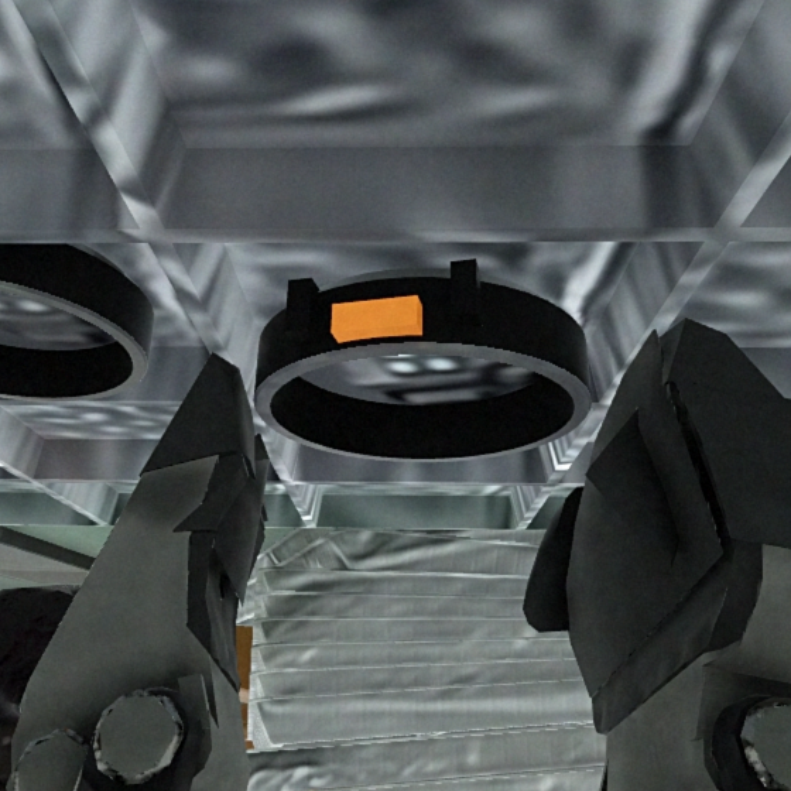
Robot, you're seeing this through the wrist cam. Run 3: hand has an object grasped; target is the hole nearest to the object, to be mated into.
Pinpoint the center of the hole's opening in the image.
[428, 338]
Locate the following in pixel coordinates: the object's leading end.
[420, 339]
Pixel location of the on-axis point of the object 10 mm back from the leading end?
[420, 403]
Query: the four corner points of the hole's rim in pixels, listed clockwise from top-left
[170, 241], [705, 239], [599, 402], [251, 401]
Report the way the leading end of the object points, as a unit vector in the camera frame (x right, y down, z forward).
[0.02, -0.92, 0.38]
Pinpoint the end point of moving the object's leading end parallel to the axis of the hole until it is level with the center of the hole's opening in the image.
[420, 318]
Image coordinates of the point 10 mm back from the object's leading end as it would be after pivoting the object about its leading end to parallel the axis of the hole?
[421, 402]
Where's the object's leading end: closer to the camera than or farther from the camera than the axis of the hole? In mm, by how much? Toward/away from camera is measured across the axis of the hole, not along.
Closer, 7 mm
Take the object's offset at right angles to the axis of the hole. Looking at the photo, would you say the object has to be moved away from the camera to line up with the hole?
Yes
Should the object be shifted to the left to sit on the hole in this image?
No
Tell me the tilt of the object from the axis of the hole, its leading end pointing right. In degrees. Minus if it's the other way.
0.4
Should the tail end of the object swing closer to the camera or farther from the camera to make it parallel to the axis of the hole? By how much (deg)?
Closer, 0.5°
